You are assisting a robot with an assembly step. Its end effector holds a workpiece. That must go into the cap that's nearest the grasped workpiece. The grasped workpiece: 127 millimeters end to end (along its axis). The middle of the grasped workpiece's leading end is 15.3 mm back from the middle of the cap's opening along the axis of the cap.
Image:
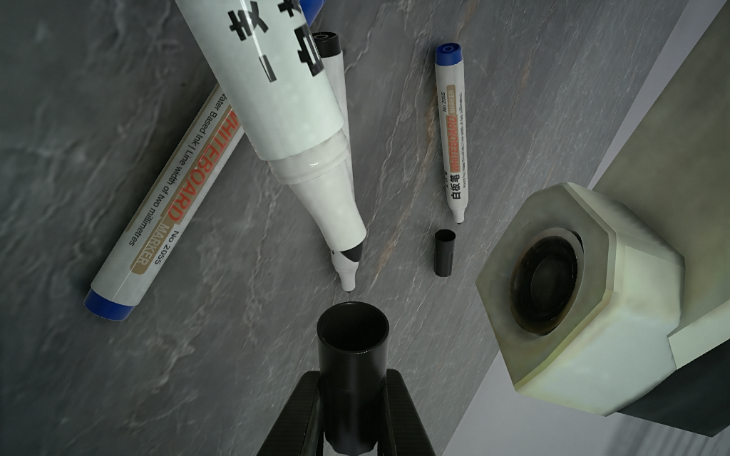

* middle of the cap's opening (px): (353, 325)
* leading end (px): (357, 260)
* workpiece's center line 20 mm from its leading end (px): (311, 160)
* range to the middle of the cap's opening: 8.3 cm
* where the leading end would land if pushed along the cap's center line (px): (357, 324)
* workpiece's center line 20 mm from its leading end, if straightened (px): (358, 152)
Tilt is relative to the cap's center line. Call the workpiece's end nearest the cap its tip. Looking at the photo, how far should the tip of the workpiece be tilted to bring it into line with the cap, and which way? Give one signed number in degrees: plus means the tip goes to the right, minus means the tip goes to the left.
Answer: -21°
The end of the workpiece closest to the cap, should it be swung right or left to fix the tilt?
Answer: It should be swung left.
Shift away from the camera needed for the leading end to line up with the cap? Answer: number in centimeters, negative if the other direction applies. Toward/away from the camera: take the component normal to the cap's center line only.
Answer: 0.0
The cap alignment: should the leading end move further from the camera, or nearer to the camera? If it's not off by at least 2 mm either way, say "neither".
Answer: neither
